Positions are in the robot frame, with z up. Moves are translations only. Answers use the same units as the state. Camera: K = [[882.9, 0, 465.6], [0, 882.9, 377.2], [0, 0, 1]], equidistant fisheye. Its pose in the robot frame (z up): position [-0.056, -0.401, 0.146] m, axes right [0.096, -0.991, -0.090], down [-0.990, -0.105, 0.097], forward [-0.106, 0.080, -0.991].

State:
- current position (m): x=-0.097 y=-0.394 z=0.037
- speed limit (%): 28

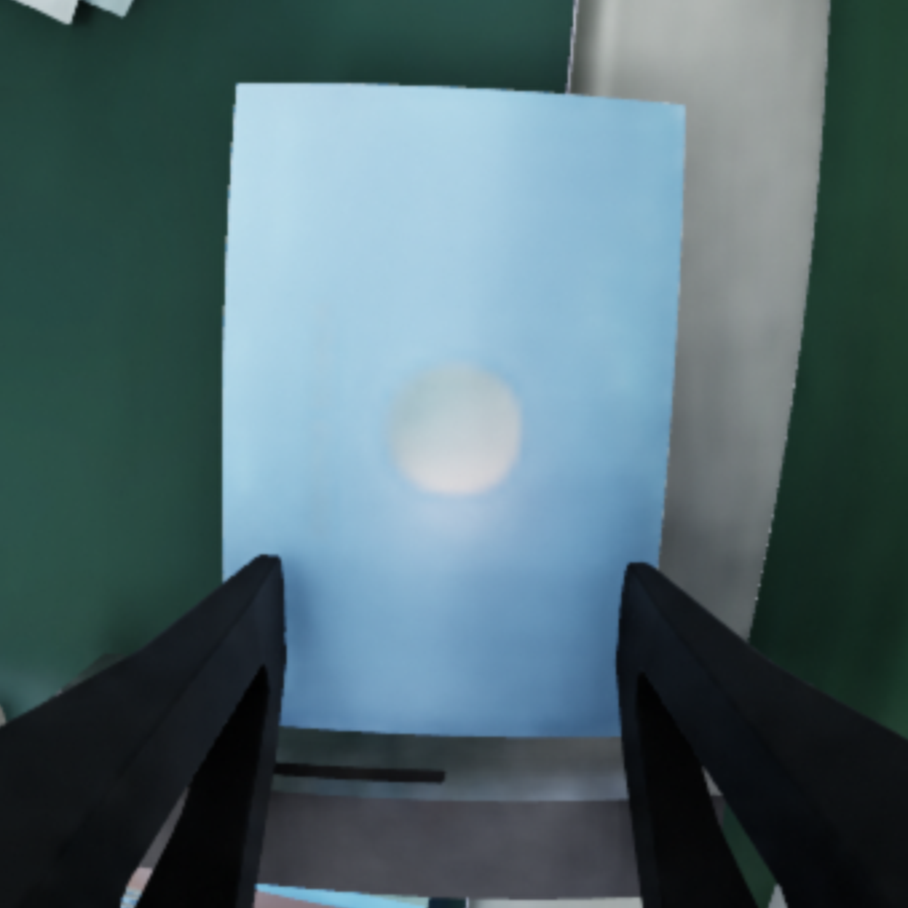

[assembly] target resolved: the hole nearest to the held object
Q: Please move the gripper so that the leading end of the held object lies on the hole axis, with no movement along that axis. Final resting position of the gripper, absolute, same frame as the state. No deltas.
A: x=-0.101 y=-0.366 z=0.038
